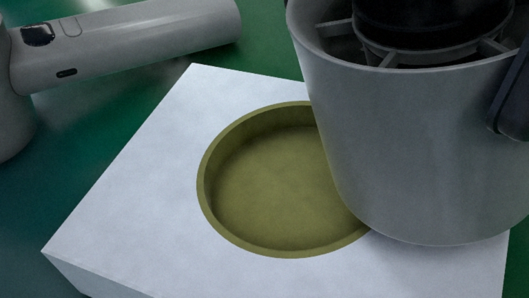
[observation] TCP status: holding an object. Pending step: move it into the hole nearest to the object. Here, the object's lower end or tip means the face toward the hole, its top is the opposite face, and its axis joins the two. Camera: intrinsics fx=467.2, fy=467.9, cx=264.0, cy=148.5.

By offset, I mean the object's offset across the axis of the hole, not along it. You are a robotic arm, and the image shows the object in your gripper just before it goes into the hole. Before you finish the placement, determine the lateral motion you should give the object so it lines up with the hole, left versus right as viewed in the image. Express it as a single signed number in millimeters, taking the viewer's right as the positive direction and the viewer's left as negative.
-39.6 mm
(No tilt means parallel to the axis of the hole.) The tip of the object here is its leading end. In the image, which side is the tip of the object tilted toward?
Right
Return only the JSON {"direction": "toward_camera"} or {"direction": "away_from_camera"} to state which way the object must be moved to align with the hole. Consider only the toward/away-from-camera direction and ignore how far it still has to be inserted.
{"direction": "away_from_camera"}
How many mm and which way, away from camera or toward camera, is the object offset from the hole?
3.3 mm toward the camera.
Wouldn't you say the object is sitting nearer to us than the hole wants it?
Yes
